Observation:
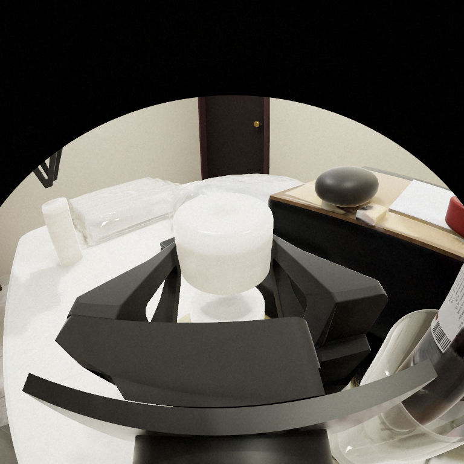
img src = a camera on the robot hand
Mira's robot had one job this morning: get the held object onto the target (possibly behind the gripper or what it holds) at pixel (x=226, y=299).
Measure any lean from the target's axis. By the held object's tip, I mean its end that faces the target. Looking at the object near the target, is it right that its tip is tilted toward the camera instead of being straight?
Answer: No

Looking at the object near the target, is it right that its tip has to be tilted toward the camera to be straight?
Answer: Yes

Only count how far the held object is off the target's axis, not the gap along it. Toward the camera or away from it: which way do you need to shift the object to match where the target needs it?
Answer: Away

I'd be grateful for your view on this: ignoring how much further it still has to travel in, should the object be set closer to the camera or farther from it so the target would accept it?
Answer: farther
